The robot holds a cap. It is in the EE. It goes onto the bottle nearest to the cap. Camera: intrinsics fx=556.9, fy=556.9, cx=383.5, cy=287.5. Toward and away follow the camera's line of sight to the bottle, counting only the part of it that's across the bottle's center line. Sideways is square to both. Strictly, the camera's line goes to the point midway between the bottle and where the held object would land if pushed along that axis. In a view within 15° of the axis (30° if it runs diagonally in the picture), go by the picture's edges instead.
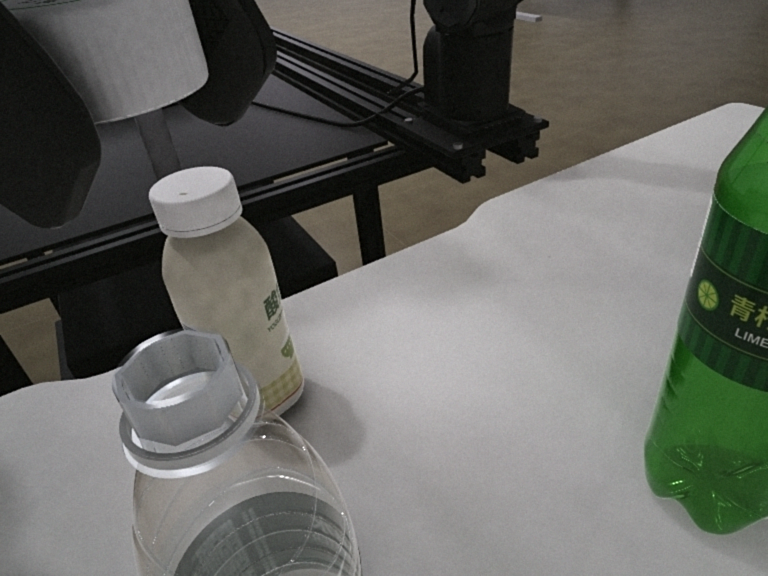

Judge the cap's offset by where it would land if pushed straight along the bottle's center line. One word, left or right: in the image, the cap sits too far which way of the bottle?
right
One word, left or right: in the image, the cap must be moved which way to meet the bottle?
left
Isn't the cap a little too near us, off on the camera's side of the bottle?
Yes
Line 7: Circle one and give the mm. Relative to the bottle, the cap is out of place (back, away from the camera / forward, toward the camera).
Forward, toward the camera, 5 mm
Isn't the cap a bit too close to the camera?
Yes
